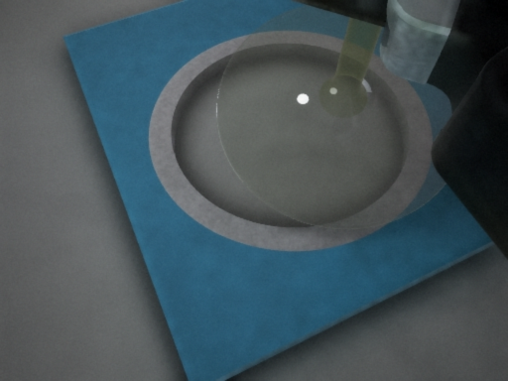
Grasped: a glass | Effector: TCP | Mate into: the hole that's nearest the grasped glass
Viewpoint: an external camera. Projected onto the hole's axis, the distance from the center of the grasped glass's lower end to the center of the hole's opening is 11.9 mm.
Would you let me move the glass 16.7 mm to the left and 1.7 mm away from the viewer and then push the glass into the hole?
Not yet. Tilt the glass's rear end 14.7° away from the viewer, pivoting on its leading end. Then make that move, and push it straight in.
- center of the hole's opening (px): (289, 122)
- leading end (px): (339, 109)
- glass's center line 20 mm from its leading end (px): (349, 76)
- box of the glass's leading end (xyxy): [217, 6, 466, 229]
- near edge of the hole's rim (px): (270, 225)
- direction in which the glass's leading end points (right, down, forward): [0.04, 0.30, 0.95]
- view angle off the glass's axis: 28.7°
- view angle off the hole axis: 40.8°
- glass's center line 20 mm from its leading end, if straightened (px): (349, 62)
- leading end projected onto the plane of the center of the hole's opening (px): (334, 131)
